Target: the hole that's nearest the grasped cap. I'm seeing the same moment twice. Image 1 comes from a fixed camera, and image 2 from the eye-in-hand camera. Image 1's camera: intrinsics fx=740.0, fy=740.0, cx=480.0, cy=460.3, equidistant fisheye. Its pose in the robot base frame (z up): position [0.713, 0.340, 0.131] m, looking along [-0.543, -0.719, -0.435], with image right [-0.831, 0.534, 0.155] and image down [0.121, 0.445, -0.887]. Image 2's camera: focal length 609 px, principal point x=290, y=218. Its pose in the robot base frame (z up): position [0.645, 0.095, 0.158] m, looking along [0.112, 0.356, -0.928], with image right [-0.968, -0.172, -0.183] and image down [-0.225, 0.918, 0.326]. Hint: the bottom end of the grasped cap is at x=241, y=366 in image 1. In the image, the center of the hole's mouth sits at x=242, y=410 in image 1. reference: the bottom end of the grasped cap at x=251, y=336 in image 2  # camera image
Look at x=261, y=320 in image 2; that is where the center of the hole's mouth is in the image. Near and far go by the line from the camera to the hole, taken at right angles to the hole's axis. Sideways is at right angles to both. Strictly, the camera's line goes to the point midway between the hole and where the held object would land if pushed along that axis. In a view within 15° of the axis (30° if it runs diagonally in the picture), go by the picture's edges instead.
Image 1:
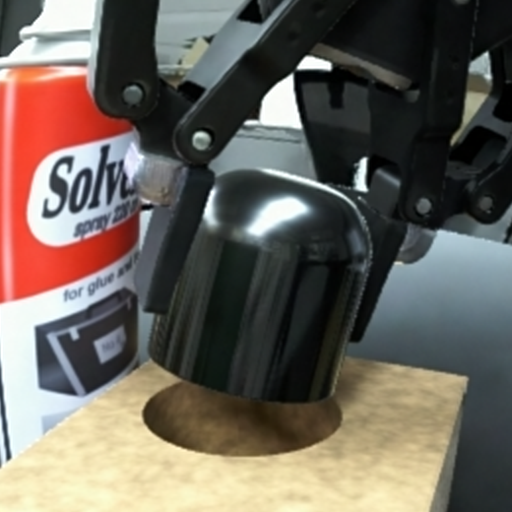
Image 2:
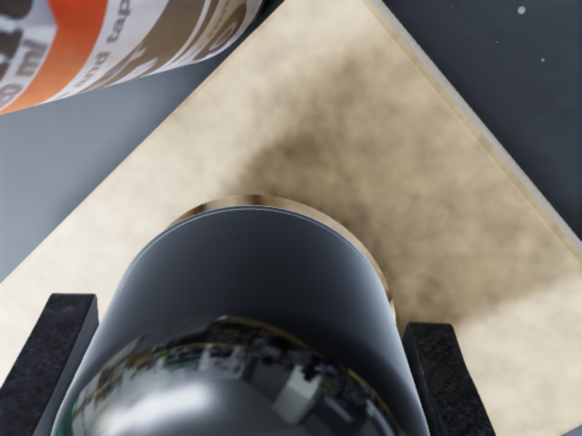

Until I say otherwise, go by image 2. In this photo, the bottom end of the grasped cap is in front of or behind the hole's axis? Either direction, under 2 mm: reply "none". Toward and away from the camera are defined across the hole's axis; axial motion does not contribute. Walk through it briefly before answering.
Image 2: leading end at x=251, y=336, hole at x=261, y=320
Image 1: leading end at x=241, y=366, hole at x=242, y=410
Let g be the gap along the axis, d the offset away from image 2's camera, and s the offset to the right in image 2
s ≈ -0.4 mm
In image 2 it looks 3.4 mm out along the axis: 0.53 g + 0.85 d = 3.4
In image 1 it looks 11.8 mm out along the axis: 0.92 g - 0.4 d + 0.02 s = 11.8
Solving: g = 11.5 mm, d = -3.1 mm
Answer: In front
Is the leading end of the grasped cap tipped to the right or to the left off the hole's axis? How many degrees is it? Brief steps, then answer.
Leading end at x=251, y=336
20 mm back along its center line: x=247, y=404
If it were straight, that would be at x=221, y=400
The difference has a component of 25.2 px to the right
At about 6.3 px/mm, that's 25.2 / 6.3 = 4.0 mm
Its rear end leans asin(4.0 / 20) = 12° that way, so its leading end points to the left
Answer: Left, 12°
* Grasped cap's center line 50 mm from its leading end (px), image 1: x=291, y=185
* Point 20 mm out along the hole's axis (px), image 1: x=244, y=340
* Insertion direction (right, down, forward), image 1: [-0.16, 0.89, 0.43]
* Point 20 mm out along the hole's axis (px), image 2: x=236, y=375
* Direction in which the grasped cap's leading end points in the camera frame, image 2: [-0.02, -0.36, 0.93]
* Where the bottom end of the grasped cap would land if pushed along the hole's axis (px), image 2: x=265, y=308
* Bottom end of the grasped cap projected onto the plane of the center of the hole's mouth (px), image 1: x=240, y=406
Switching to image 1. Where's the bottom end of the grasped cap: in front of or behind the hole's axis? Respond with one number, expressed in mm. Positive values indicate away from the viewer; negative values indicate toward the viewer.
+3.1
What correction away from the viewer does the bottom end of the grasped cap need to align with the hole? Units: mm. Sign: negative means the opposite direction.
-3.1
